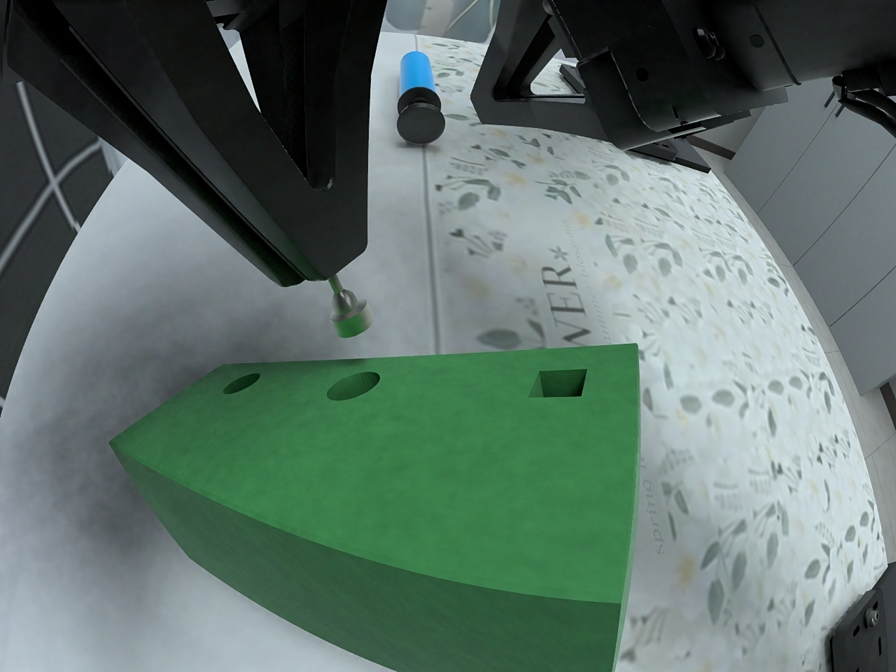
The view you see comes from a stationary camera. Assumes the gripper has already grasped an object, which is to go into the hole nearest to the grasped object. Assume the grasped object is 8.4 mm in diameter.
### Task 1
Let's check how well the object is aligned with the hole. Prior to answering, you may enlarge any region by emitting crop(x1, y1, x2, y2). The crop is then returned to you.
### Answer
crop(250, 240, 450, 440)
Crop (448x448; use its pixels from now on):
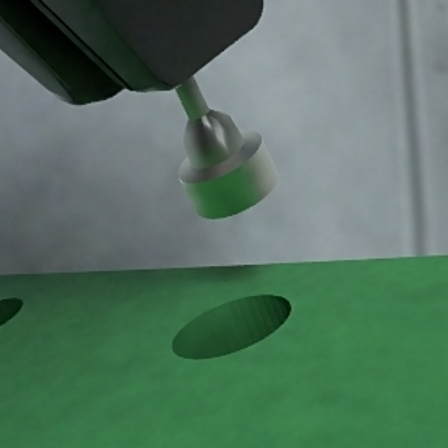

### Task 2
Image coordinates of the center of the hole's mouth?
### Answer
[230, 325]

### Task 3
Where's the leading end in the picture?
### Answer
[236, 191]

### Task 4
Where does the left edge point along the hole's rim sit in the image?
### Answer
[171, 347]

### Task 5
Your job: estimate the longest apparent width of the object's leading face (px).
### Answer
90

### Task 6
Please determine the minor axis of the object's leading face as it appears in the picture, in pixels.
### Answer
40

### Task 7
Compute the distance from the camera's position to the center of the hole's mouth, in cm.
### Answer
8.0 cm

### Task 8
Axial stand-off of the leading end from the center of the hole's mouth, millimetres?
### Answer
8.9 mm

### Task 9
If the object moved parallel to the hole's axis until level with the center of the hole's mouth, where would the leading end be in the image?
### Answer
[266, 276]

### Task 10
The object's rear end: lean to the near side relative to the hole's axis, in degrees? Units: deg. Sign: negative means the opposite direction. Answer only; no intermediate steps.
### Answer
11.3

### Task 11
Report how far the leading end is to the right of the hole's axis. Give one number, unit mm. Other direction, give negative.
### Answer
4.6

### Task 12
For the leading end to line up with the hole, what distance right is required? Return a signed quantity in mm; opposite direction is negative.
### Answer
-4.6

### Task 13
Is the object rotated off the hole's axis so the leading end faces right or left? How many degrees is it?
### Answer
7.0° right

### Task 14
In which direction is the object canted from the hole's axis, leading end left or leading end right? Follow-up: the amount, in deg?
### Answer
7.0° right

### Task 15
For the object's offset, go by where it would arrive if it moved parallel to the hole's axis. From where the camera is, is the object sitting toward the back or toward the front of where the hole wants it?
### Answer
back

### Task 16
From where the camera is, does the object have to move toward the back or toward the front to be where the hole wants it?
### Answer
front
